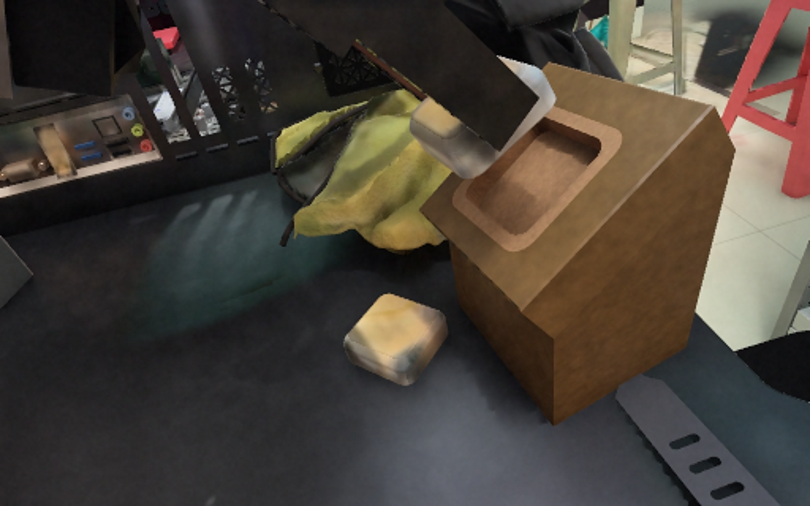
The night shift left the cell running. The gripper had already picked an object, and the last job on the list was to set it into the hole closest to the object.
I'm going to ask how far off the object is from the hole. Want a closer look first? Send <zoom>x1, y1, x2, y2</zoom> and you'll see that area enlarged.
<zoom>340, 20, 670, 350</zoom>
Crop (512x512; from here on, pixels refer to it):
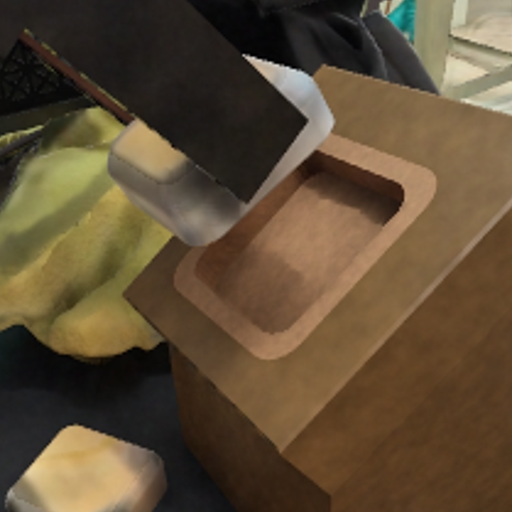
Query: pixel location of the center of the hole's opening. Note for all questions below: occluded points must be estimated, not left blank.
(289, 235)
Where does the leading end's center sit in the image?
(226, 165)
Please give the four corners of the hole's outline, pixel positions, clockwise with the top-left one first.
(300, 142), (417, 190), (276, 343), (186, 271)
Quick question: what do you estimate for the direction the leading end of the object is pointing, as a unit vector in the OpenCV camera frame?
[0.57, 0.57, 0.59]
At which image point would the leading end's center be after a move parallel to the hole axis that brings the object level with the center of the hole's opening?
(285, 232)
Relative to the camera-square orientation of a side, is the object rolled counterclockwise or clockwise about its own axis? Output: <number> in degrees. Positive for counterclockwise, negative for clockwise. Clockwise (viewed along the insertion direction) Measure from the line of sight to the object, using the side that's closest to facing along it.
15
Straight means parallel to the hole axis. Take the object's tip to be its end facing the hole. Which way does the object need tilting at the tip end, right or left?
Right
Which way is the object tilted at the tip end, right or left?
Left
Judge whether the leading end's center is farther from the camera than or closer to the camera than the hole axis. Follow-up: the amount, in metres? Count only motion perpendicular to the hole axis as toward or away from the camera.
Farther, 0.0016 m
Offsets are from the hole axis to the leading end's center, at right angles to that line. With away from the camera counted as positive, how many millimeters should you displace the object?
-1.6 mm
